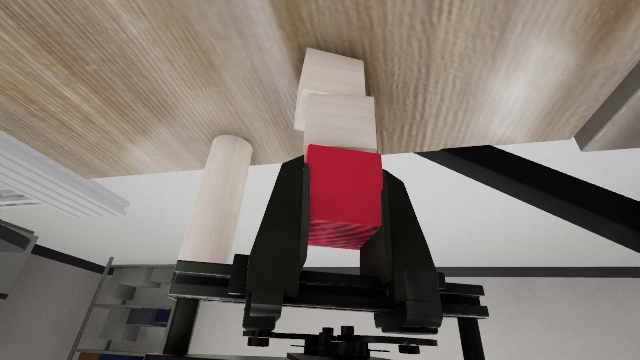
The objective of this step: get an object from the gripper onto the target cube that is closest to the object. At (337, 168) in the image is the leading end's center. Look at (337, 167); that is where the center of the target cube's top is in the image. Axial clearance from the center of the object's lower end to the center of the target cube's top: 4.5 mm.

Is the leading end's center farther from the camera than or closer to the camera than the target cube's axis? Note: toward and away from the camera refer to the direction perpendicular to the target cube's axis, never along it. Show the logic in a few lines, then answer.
Leading end at (337, 168), target cube at (337, 167)
Gap along the axis ≈ 4.5 mm
Pushed straight on, it lands at (337, 159)
Its miss has a component of 7.7 px closer to the camera
Scale that way ≈ 1.3 px/mm
Offset = 7.7 / 1.3 = 5.9 mm
Final answer: closer
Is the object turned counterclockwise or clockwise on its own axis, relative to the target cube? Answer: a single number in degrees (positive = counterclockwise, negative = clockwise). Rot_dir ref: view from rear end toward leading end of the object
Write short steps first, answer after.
Across its leading end, its midline runs from (303, 163) to (369, 172)
Matched to the target cube, that would run from (303, 166) to (371, 169)
So it's rolled about 10° clockwise
Final answer: -10
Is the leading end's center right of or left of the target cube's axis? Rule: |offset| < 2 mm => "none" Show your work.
Leading end at (337, 168), target cube at (337, 167)
Gap along the axis ≈ 4.5 mm
Pushed straight on, it lands at (337, 159)
Its miss has a component of 0.5 px left
Scale that way ≈ 2.31 px/mm
Offset = 0.5 / 2.31 = 0.2 mm
Final answer: none
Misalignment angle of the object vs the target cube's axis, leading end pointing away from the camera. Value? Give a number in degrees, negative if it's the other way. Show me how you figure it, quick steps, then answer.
If it were straight, the object would be seen about 57° from end-on
It's seen about 58° from end-on
Its rear end leans 58 - 57 = 1° farther from the camera, so its leading end points closer to the camera
Final answer: -1
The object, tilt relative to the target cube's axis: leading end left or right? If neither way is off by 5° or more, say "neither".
neither
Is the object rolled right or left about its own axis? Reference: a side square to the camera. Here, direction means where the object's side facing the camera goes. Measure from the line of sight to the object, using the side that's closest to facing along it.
right
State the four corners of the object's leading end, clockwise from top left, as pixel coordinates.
(308, 143), (382, 153), (359, 188), (299, 180)
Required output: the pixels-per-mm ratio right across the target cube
2.3
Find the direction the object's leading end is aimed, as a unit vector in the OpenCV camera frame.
[0.04, -0.87, 0.49]
